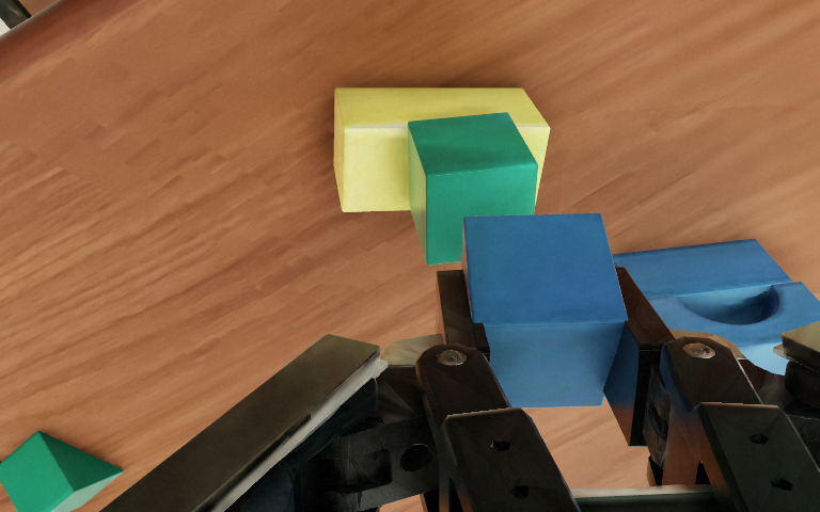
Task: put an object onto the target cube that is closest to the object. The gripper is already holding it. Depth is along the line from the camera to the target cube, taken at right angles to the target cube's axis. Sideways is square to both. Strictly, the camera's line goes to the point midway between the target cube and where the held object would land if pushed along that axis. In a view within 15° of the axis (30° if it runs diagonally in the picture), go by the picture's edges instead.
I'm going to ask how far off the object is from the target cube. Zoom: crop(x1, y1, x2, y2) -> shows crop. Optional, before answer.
crop(330, 0, 780, 450)
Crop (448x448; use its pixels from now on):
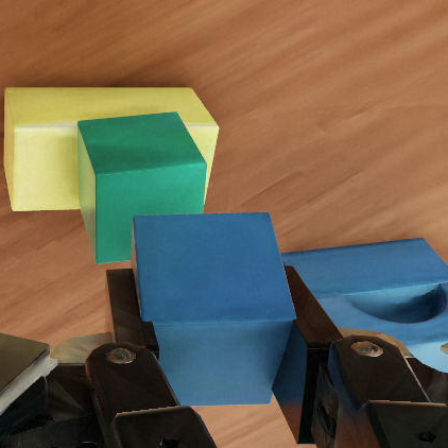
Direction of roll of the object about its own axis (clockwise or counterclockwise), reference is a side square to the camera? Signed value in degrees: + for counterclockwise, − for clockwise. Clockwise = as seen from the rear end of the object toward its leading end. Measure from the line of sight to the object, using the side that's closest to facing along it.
-11.3
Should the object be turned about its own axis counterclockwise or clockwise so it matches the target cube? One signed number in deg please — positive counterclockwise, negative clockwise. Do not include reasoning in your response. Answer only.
-0.8
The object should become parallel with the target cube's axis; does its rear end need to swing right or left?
right
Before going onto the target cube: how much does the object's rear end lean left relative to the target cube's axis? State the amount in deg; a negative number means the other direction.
11.7
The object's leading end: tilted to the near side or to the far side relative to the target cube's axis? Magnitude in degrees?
7.4° to the near side
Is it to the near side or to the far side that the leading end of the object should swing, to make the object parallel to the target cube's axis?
far side
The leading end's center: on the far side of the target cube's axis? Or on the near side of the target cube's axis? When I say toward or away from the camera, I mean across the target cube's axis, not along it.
near side
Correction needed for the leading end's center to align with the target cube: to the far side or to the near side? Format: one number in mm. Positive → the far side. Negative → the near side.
7.4
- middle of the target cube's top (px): (150, 216)
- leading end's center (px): (194, 259)
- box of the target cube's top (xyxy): [94, 162, 209, 266]
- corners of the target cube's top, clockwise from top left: (94, 174), (209, 162), (200, 253), (95, 266)
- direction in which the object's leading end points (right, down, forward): [-0.02, -0.74, 0.67]
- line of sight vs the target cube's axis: 36.8°
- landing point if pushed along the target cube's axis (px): (160, 186)
